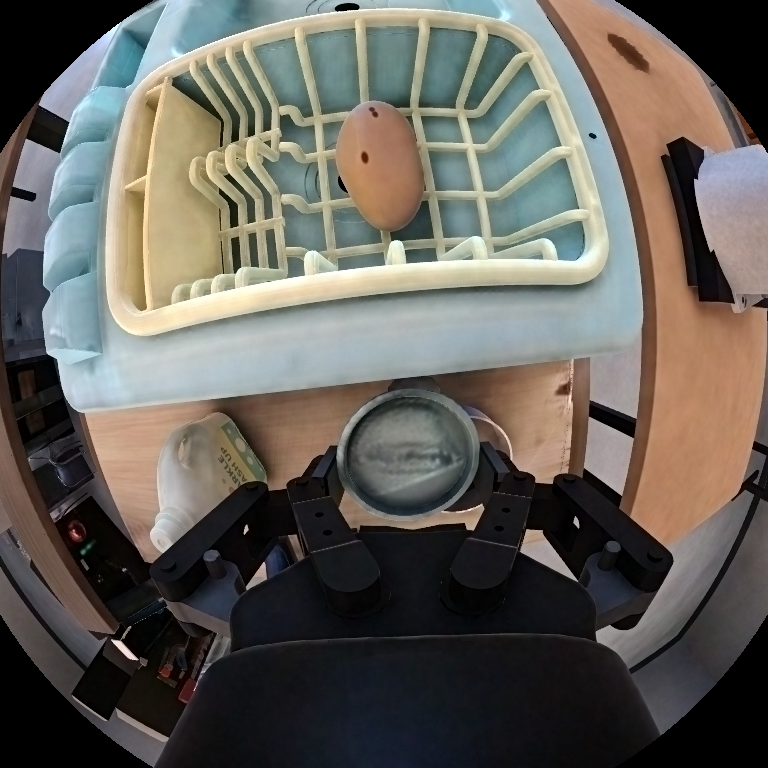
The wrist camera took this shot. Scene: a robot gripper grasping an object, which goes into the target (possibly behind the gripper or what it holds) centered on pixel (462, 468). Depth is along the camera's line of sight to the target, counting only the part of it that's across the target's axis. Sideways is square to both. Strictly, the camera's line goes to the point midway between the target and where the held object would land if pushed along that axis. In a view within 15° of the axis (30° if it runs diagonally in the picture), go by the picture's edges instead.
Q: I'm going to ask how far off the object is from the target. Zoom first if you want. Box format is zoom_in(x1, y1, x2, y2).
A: zoom_in(230, 160, 630, 560)
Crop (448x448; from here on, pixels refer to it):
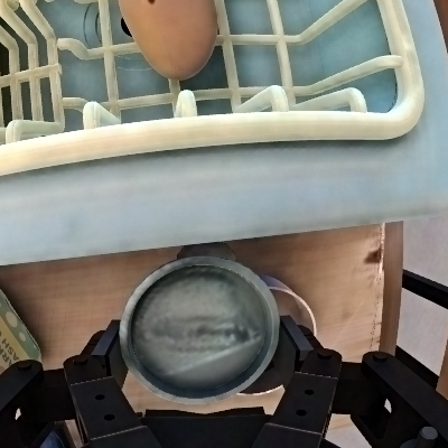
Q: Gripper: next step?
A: Move the object 2.19 cm right and 3.17 cm farther from the camera. Then slide it straight in.
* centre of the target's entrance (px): (260, 345)
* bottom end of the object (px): (199, 329)
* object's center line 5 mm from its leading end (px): (201, 334)
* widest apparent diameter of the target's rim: 118 px
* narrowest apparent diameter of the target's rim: 98 px
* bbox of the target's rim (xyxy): [202, 289, 314, 393]
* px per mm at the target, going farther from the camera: 1.7
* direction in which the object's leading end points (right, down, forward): [-0.05, -0.18, 0.98]
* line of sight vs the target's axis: 32°
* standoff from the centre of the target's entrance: 1.85 cm
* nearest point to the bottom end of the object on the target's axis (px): (271, 362)
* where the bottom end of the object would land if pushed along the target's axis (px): (194, 313)
